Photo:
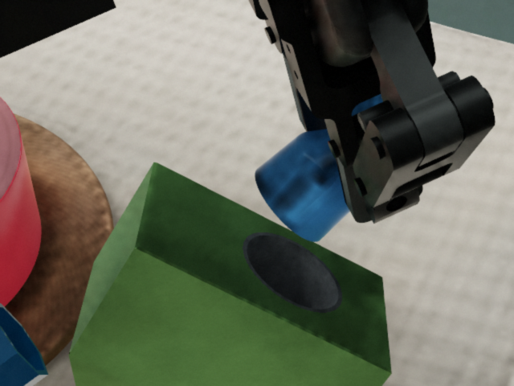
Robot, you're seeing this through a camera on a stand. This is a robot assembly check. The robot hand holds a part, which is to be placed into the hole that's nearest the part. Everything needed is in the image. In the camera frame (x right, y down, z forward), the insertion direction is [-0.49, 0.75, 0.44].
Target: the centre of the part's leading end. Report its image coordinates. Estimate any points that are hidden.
(288, 204)

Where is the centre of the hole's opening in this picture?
(293, 271)

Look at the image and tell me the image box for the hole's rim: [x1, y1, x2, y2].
[246, 235, 338, 309]

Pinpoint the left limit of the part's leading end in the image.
(255, 169)

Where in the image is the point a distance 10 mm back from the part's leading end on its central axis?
(311, 184)

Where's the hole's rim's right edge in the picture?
(336, 301)

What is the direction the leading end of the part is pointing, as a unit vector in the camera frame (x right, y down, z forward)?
[-0.70, 0.62, 0.35]

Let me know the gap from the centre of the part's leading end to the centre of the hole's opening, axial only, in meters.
0.013

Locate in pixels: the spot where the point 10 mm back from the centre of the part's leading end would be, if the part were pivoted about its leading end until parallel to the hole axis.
(304, 180)

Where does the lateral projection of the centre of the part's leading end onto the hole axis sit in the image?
(315, 239)

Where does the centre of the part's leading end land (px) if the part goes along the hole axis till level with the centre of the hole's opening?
(266, 236)

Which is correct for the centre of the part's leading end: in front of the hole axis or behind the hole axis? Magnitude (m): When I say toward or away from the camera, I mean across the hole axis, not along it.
0.009 m behind

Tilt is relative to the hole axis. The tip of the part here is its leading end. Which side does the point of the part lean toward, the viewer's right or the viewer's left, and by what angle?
The viewer's left, 14°

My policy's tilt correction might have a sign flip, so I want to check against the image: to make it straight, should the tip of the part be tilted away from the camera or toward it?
The tip should be tilted away from the camera.

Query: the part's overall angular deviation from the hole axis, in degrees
15
